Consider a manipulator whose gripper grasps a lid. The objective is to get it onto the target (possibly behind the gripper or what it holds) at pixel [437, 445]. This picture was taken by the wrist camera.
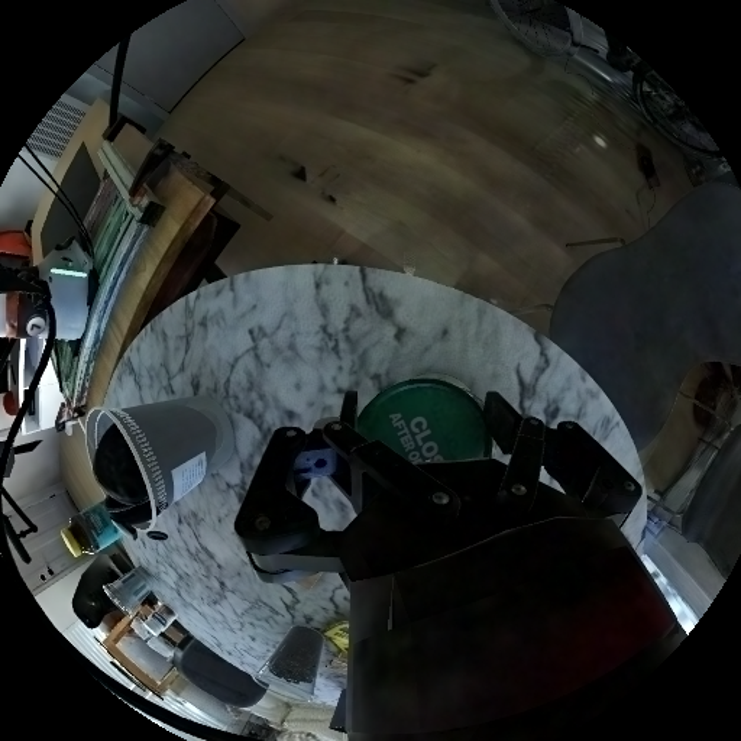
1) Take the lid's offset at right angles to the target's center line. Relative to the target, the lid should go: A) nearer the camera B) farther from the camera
B

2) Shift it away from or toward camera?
Away

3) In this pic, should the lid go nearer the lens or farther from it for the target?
Farther

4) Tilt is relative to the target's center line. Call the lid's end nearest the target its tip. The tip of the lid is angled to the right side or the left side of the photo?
It is angled to the left side.

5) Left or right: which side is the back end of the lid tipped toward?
Right

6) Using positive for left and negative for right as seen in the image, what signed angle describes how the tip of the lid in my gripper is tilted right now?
12°

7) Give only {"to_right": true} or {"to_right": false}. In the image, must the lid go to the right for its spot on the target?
{"to_right": true}

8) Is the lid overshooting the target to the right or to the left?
left

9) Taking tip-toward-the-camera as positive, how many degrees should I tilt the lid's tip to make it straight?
9 degrees

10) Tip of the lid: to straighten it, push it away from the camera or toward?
Toward

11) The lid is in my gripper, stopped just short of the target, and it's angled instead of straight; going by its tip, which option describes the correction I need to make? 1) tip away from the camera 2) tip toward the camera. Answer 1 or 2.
2
